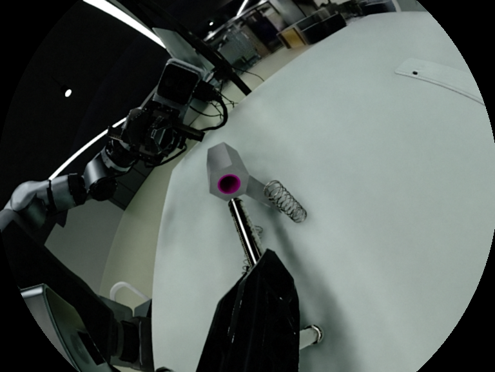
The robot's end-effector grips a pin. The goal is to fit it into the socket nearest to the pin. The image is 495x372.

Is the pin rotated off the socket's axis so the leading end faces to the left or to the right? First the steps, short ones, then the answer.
Leading end at (235, 202)
30 mm back along its center line: (247, 234)
If it were straight, that would be at (244, 231)
The difference has a component of 2.2 px to the right
At about 1.54 px/mm, that's 2.2 / 1.54 = 1.4 mm
Its rear end leans asin(1.4 / 30) = 3° that way, so its leading end points to the left
=> left
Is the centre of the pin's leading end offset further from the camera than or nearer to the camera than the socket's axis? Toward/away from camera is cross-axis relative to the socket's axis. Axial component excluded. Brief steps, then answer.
Leading end at (235, 202), socket at (229, 184)
Gap along the axis ≈ 14.8 mm
Pushed straight in, it lands at (232, 191)
Its miss has a component of 8.0 px further from the camera
Scale that way ≈ 0.99 px/mm
Offset = 8.0 / 0.99 = 8.1 mm
=> further
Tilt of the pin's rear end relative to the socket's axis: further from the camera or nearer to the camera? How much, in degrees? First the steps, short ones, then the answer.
Leading end at (235, 202)
30 mm back along its center line: (247, 234)
If it were straight, that would be at (244, 231)
The difference has a component of 3.8 px further from the camera
At about 0.96 px/mm, that's 3.8 / 0.96 = 4.0 mm
Its rear end leans asin(4.0 / 30) = 8° that way, so its leading end points nearer to the camera
=> 8° further
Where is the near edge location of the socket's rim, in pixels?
(226, 176)
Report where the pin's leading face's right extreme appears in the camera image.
(242, 200)
